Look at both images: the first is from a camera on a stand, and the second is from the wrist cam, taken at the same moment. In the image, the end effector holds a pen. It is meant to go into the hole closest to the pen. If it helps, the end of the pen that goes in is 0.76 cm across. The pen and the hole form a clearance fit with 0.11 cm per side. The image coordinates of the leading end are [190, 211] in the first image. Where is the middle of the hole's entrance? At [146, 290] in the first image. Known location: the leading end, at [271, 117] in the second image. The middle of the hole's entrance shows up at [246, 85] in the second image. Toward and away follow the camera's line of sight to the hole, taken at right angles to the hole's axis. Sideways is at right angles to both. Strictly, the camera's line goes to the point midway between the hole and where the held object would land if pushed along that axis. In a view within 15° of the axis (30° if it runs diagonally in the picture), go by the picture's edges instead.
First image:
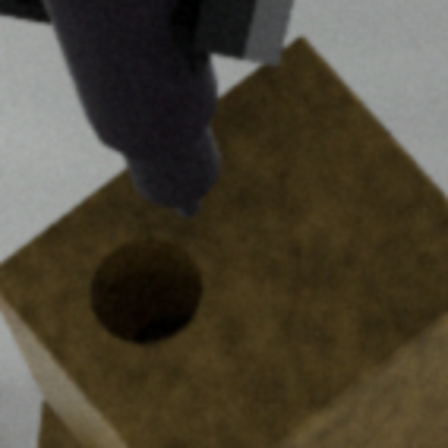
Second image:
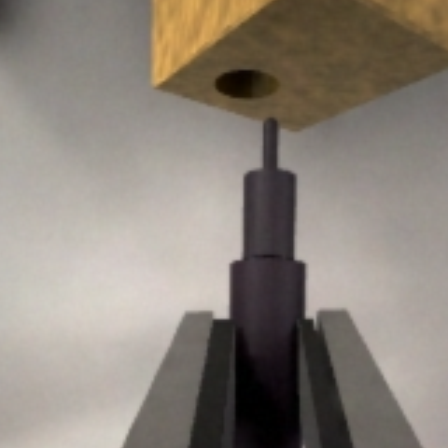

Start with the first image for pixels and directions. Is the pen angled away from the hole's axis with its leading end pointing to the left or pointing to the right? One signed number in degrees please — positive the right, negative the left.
-1
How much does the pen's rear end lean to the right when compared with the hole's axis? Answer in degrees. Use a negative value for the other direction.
1
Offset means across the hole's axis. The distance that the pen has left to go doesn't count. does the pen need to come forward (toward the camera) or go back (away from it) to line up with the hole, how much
forward, 2.1 mm
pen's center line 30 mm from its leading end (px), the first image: [133, 45]
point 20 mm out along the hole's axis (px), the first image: [104, 193]
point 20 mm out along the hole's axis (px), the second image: [243, 221]
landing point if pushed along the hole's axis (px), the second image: [272, 68]
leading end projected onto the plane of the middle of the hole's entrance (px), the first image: [203, 243]
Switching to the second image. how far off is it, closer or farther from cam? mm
closer, 5.3 mm
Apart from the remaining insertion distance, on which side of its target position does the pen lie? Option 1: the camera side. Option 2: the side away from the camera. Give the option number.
1
